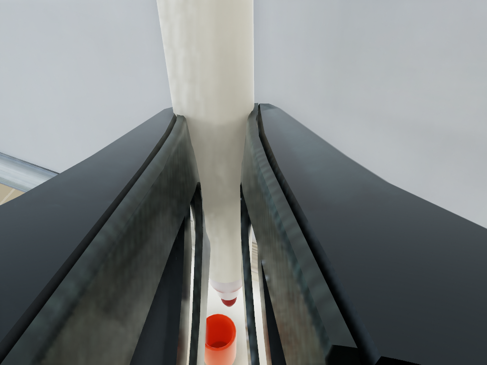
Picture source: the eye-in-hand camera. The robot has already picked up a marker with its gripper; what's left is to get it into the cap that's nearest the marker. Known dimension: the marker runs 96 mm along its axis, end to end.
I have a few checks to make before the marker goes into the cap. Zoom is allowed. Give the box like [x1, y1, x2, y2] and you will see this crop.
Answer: [180, 205, 340, 365]
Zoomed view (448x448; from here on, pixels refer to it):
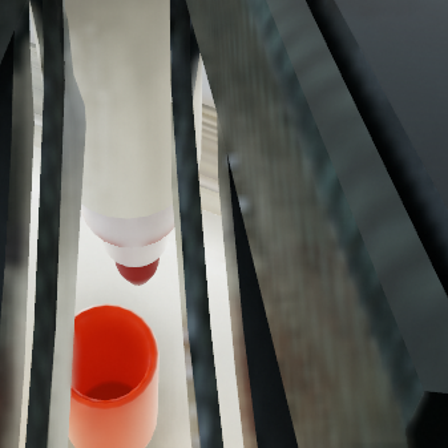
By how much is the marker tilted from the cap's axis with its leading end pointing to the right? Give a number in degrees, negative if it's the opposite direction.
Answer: 0
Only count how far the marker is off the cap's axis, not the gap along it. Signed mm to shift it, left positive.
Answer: 4 mm
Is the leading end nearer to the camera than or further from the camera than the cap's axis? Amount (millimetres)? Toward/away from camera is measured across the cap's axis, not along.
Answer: 0 mm
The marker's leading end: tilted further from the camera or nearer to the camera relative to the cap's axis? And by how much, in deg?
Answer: Nearer, 5°
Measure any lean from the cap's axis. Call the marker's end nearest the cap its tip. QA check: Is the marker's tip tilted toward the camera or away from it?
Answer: The tip is tilted 5° toward the camera.
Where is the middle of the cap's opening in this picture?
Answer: (105, 354)
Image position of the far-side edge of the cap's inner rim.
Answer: (102, 310)
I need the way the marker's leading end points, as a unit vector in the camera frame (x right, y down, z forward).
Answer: [0.01, 0.66, 0.75]
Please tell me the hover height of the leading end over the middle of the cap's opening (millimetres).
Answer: 21 mm
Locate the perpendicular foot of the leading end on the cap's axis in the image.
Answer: (95, 277)
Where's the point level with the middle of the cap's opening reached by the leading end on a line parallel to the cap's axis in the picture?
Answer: (142, 354)
